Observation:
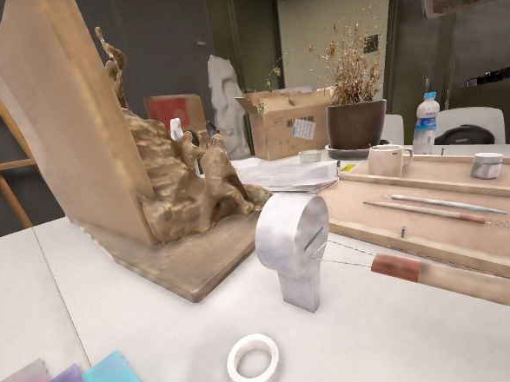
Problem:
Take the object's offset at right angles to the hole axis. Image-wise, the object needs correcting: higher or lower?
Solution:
Higher
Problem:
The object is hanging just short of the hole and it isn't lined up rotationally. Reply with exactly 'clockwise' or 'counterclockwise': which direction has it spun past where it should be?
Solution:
clockwise
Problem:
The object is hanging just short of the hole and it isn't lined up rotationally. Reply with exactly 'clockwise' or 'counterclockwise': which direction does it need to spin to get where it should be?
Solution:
counterclockwise
